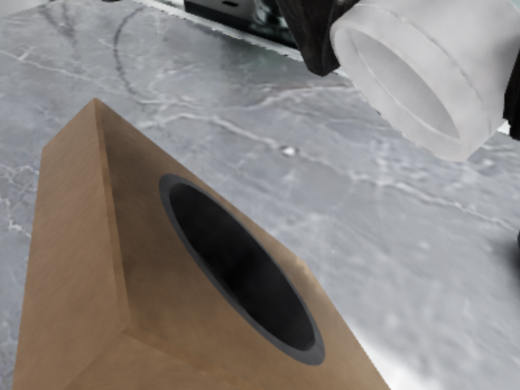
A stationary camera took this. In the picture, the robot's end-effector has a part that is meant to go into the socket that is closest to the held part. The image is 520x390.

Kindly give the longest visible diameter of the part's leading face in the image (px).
189
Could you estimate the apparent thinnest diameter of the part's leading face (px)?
60
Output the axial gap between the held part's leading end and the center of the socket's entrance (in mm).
37
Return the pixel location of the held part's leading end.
(391, 92)
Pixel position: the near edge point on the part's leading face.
(416, 67)
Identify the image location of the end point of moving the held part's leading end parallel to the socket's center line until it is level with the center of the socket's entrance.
(235, 247)
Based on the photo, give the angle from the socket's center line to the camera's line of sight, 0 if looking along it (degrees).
75.5
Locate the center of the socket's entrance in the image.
(242, 257)
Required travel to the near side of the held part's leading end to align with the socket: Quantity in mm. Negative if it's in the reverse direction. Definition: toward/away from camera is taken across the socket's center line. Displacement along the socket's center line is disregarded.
1
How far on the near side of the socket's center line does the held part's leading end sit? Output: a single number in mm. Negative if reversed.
-1
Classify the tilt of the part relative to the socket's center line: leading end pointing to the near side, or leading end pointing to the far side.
Near side
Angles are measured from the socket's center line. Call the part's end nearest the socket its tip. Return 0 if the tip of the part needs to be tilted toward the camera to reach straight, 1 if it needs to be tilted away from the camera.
1
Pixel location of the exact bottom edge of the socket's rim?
(315, 341)
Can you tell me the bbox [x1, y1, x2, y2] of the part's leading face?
[329, 21, 468, 163]
